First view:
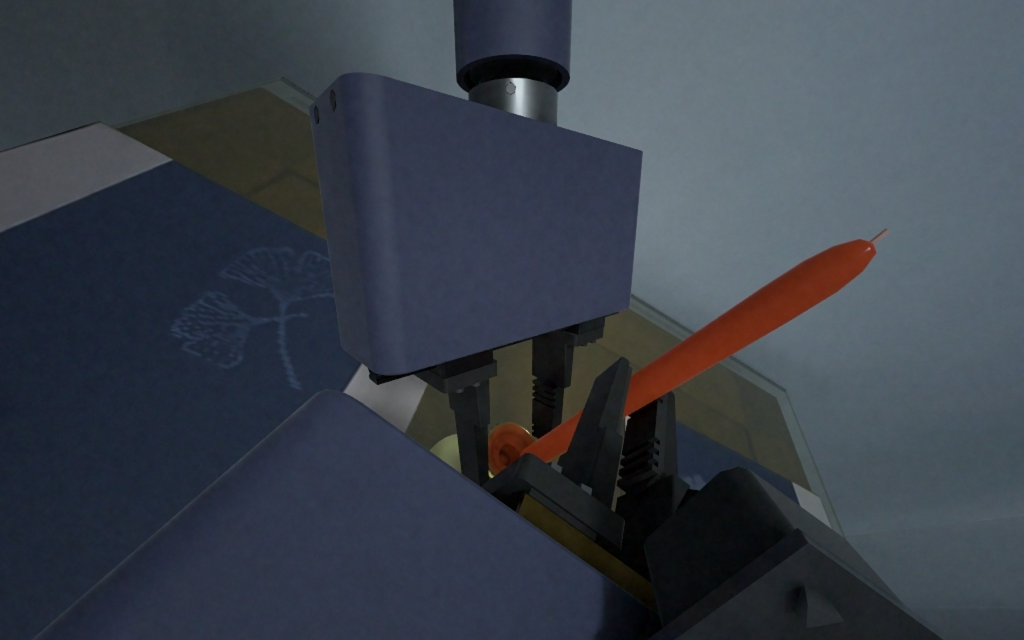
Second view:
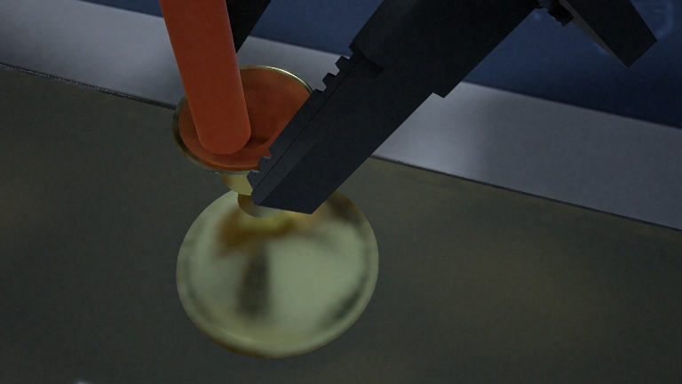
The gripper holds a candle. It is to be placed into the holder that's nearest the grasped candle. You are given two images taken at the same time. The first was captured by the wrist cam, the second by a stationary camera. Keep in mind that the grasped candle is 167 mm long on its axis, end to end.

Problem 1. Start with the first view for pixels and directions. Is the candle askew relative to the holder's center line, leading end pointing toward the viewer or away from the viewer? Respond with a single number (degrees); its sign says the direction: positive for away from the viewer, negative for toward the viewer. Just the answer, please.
2.2
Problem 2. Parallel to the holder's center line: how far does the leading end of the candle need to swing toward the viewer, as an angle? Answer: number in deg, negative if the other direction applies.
2.2
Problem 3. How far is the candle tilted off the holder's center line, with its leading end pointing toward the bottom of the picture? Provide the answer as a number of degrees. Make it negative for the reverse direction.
1.5
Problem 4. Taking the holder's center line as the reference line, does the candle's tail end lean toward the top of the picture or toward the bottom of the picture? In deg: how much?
Up, 1.5°
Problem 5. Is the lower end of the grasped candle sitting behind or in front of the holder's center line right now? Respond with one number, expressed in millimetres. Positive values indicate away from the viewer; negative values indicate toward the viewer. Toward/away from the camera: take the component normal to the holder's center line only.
6
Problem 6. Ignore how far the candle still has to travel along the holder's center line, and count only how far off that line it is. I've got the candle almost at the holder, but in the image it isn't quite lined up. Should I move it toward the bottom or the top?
top
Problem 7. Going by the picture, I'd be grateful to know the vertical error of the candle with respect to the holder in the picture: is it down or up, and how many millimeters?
Down, 7 mm
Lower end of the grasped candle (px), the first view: (528, 459)
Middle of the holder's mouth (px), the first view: (513, 452)
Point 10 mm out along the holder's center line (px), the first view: (522, 447)
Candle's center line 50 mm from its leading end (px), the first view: (579, 427)
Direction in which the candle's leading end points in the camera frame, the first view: [-0.42, 0.57, 0.70]
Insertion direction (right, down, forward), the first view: [-0.46, 0.56, 0.69]
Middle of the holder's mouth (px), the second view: (246, 113)
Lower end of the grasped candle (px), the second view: (225, 137)
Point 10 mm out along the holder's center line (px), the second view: (239, 82)
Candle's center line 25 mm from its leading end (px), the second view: (203, 45)
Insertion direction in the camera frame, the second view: [0.02, 0.59, 0.81]
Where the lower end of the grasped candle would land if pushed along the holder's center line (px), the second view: (226, 141)
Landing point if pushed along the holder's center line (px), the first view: (527, 460)
